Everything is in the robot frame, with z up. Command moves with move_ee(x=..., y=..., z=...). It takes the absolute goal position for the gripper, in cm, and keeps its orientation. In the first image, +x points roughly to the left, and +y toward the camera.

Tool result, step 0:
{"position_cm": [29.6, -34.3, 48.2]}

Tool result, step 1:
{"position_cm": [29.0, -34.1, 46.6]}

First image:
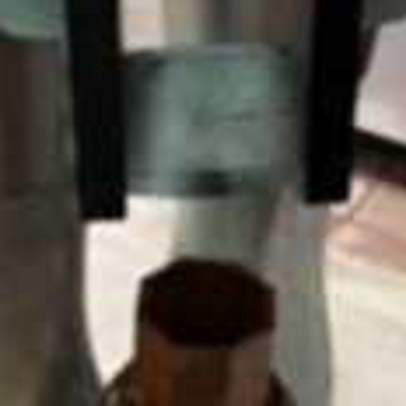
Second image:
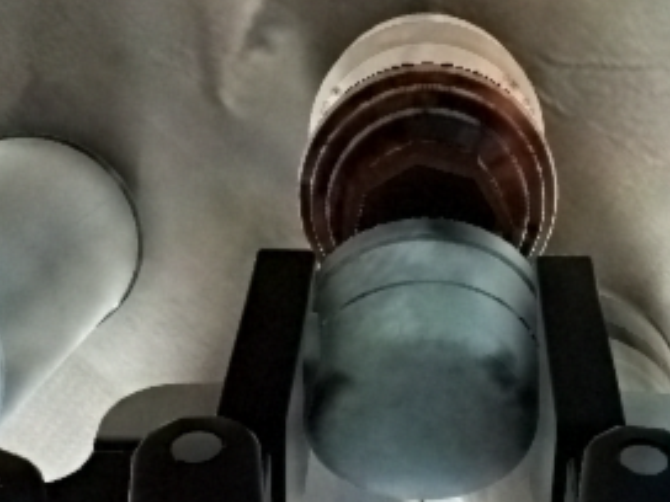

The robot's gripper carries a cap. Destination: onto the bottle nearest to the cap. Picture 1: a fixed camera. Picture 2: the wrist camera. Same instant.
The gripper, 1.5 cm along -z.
move_ee(x=29.0, y=-34.1, z=45.1)
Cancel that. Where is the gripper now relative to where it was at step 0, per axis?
[-0.6, 0.2, -1.6]
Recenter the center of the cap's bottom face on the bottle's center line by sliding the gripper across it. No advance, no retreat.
move_ee(x=28.9, y=-33.7, z=46.6)
